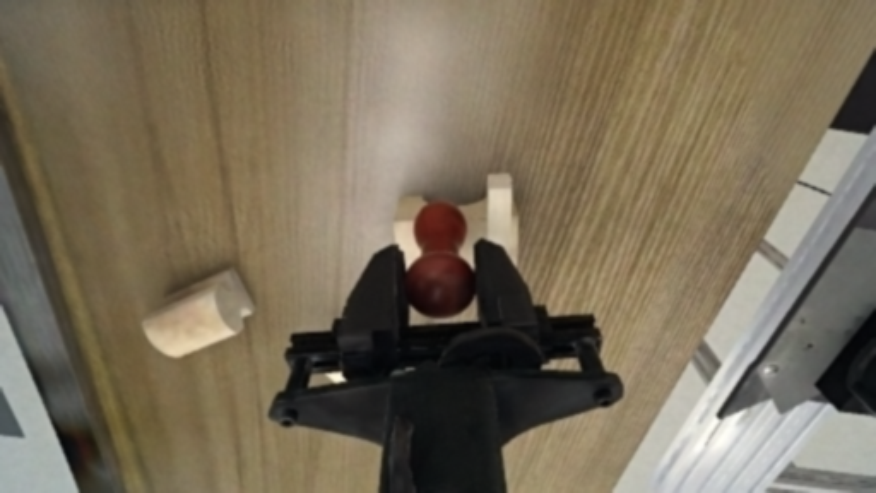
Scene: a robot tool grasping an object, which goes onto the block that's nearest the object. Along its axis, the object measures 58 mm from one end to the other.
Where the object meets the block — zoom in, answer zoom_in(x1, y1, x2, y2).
zoom_in(330, 140, 550, 360)
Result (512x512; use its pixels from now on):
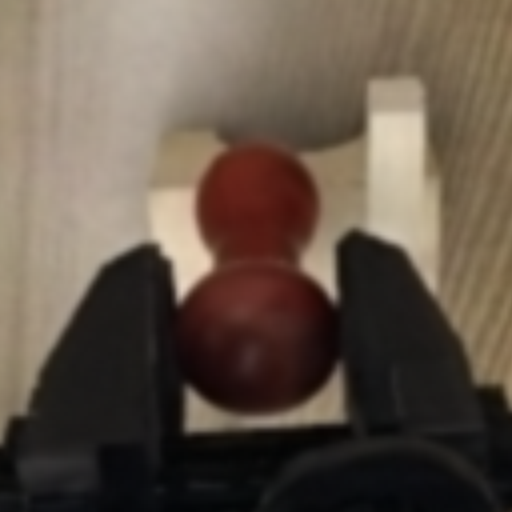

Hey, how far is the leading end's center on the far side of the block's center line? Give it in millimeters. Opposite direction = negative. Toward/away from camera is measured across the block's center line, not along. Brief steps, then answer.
Leading end at x=257, y=189, block at x=258, y=247
Gap along the axis ≈ 4.6 mm
Pushed straight on, it lands at x=257, y=179
Its miss has a component of 67.9 px to the near side
Scale that way ≈ 4.24 px/mm
Offset = 67.9 / 4.24 = 16.0 mm
So: -16.0

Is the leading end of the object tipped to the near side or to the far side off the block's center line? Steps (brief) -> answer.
If it were straight, the object would be seen about 27° from end-on
It's seen about 31° from end-on
Its back end leans 31 - 27 = 4° to the far side, so its leading end points to the near side
So: Near side
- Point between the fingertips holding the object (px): x=256, y=287
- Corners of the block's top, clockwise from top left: x=145, y=189, x=363, y=179, x=365, y=301, x=161, y=310
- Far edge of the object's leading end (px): x=255, y=236
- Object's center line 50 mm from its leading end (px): x=257, y=348
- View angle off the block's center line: 30°
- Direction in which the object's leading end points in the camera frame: [0.01, -0.56, 0.83]
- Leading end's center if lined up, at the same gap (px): x=258, y=258
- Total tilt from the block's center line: 4°
